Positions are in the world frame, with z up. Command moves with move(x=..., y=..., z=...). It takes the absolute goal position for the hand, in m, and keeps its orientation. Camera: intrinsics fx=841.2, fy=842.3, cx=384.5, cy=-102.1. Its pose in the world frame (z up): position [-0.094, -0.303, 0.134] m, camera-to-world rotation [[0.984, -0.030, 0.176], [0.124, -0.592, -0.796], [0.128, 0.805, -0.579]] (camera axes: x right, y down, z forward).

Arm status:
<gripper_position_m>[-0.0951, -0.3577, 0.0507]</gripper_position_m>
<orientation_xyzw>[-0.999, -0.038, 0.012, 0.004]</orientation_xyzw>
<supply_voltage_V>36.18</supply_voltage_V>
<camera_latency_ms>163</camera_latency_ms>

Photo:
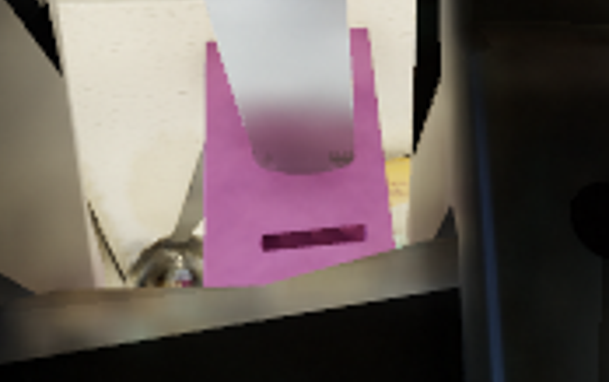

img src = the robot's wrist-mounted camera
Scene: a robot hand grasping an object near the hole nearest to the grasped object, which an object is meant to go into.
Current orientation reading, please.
[-0.999, -0.038, 0.012, 0.004]
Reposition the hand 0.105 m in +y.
move(x=-0.0951, y=-0.2527, z=0.0507)
